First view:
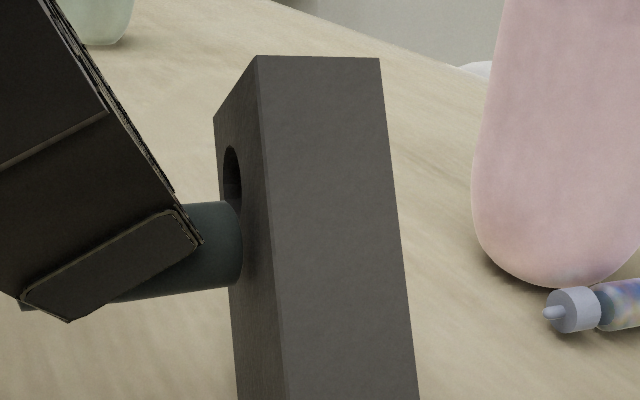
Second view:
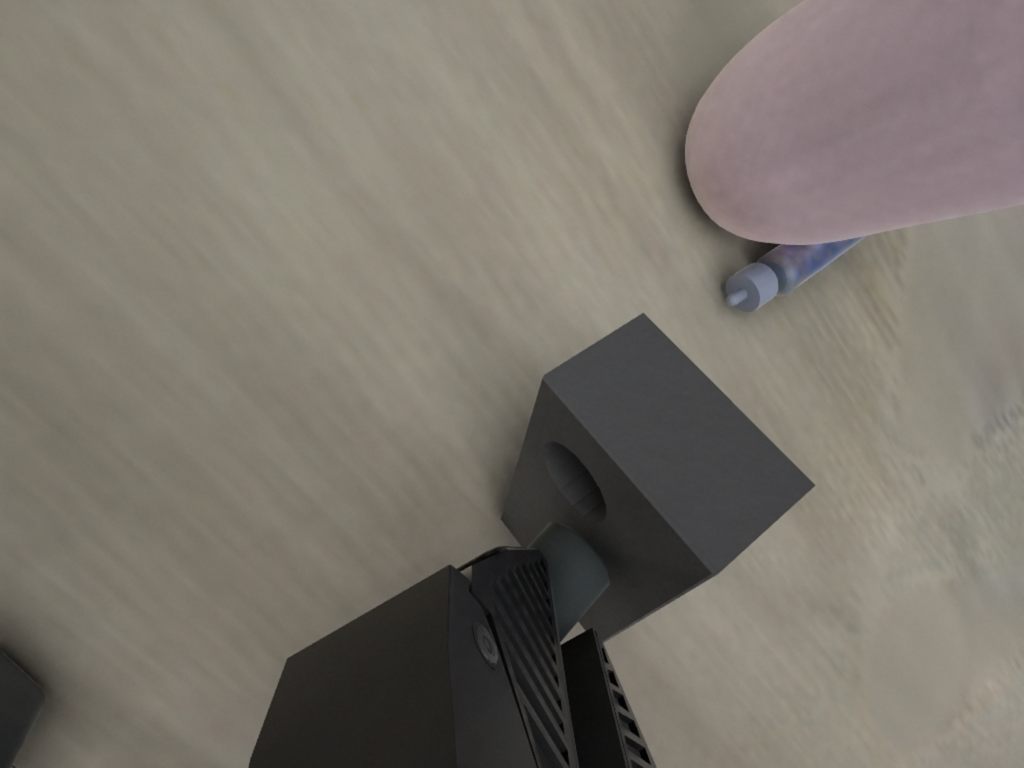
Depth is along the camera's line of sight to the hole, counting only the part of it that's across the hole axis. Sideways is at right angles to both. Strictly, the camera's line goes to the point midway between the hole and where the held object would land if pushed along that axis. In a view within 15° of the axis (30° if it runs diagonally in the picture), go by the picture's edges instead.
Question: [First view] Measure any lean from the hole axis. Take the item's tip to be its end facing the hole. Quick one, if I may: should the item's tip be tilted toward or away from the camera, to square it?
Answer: Toward

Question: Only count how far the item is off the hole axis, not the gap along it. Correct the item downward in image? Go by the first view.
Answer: No

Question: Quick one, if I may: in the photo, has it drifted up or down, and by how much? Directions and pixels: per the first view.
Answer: Down, 12.7 mm

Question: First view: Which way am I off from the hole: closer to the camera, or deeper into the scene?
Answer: Closer to the camera.

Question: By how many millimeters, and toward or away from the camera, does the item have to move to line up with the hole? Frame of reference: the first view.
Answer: 12.0 mm away from the camera.

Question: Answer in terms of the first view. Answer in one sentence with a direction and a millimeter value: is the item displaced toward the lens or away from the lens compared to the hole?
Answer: It is displaced 12.0 mm toward the lens.
